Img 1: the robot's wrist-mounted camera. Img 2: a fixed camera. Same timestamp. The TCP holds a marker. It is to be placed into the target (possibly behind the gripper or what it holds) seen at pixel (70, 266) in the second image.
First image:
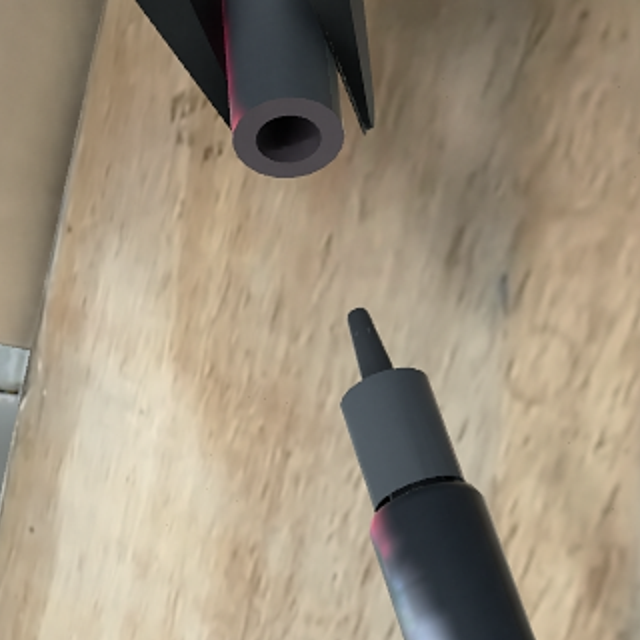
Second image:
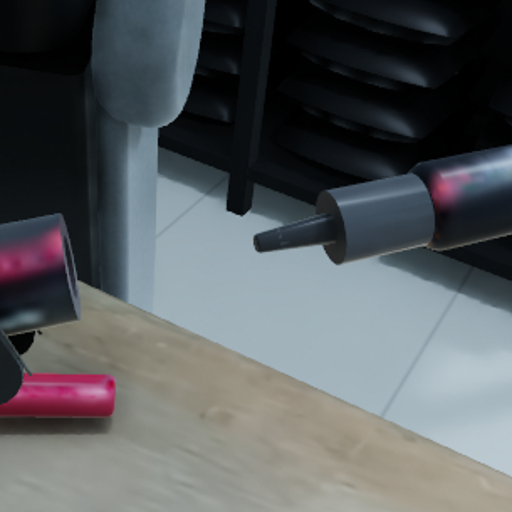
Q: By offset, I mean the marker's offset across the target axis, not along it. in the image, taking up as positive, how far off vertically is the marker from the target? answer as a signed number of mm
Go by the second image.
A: -2 mm

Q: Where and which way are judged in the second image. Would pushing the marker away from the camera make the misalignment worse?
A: Yes

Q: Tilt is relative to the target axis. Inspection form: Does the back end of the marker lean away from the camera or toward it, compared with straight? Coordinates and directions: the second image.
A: The back end leans 11° away from the camera.
